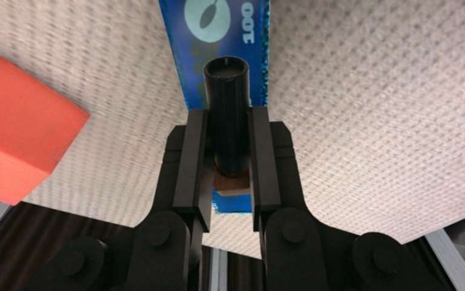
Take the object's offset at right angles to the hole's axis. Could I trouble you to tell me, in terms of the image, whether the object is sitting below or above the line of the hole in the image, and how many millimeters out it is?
Below, 2.0 mm
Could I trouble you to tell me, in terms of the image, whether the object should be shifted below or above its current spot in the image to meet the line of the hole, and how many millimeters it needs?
Above, 2.0 mm
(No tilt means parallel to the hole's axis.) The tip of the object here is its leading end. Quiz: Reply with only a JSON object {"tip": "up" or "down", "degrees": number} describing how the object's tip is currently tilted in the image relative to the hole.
{"tip": "down", "degrees": 27}
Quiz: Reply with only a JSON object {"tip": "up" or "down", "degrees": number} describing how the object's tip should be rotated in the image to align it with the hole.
{"tip": "up", "degrees": 27}
